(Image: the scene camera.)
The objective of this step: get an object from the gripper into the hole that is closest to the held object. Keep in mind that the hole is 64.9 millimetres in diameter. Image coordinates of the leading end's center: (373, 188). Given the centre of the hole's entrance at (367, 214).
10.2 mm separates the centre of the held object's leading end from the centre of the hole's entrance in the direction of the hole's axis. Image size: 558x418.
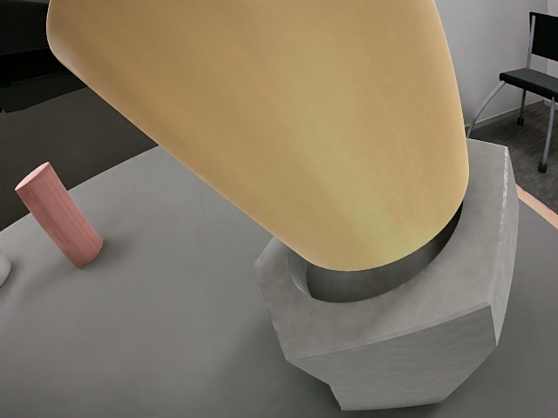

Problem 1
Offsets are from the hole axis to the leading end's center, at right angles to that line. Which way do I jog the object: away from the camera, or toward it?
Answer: away

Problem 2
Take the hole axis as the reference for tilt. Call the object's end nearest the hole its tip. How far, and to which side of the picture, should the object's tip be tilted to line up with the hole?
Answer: 2° to the right

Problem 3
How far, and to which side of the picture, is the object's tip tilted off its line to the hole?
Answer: 2° to the left

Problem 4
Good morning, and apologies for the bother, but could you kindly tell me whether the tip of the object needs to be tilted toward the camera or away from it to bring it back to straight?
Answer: Toward

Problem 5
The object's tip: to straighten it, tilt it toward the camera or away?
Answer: Toward, by 5°.

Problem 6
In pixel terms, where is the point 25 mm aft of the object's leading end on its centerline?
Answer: (332, 119)

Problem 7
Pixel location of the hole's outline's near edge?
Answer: (404, 282)

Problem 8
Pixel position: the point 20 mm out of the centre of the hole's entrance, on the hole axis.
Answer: (335, 169)

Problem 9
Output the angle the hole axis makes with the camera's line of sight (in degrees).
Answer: 54°

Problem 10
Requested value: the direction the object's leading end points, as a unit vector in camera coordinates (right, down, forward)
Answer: [0.57, 0.66, 0.49]

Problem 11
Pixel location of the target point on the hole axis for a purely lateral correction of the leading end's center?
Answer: (351, 192)

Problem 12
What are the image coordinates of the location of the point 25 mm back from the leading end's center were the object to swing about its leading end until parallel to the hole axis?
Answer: (326, 119)

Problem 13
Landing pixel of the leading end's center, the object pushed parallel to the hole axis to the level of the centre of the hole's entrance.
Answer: (387, 212)
